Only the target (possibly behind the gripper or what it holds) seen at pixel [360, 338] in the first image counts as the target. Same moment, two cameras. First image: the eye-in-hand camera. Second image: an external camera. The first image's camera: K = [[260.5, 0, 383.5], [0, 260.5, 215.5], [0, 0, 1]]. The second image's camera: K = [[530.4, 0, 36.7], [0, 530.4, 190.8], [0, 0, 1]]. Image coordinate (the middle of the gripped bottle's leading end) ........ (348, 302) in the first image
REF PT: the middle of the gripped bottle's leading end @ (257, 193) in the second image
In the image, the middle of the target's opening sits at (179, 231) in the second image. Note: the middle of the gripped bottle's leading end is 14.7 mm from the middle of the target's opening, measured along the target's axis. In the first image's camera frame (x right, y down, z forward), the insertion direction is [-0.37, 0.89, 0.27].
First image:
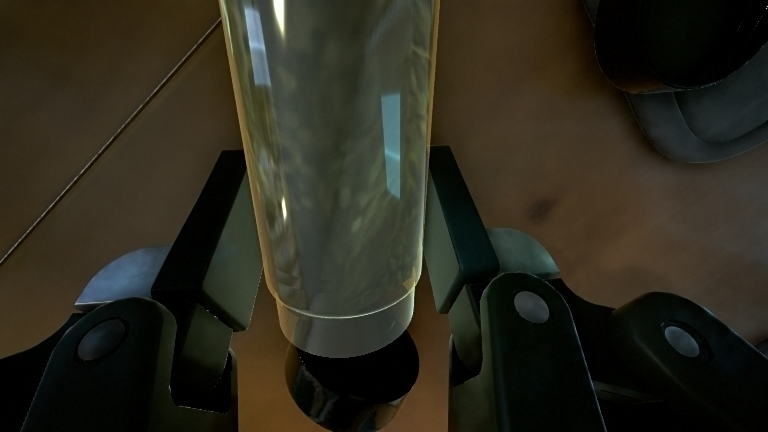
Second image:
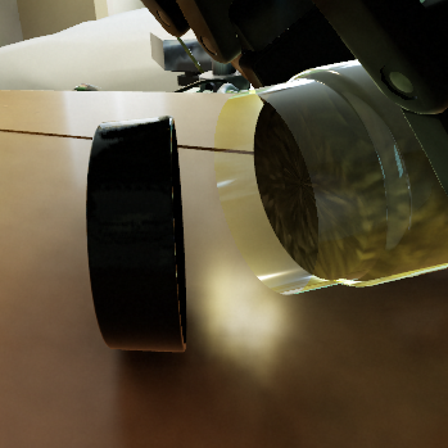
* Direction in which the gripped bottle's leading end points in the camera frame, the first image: [-0.01, 0.94, 0.35]
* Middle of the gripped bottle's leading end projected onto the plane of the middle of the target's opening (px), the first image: (333, 339)

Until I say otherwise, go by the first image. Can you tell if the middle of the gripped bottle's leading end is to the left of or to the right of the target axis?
Left

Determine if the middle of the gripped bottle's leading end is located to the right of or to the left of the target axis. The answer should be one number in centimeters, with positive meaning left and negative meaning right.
0.81
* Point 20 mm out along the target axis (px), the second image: (295, 228)

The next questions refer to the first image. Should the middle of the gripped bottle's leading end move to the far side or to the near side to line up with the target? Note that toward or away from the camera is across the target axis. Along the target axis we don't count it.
Far side
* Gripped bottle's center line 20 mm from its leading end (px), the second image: (354, 171)

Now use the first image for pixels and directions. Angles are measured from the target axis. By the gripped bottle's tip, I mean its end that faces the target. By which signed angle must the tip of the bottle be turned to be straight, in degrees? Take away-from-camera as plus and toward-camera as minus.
-7°

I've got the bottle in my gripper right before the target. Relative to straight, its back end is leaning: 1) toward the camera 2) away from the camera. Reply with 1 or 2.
1
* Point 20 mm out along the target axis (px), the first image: (381, 290)
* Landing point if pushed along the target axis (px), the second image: (179, 197)

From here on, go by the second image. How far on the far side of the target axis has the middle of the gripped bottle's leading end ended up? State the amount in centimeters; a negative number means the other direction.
0.71

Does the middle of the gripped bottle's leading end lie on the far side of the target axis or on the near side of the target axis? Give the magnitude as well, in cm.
0.71 cm to the far side

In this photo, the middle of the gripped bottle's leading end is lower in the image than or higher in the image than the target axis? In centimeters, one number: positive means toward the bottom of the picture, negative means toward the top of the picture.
-0.67
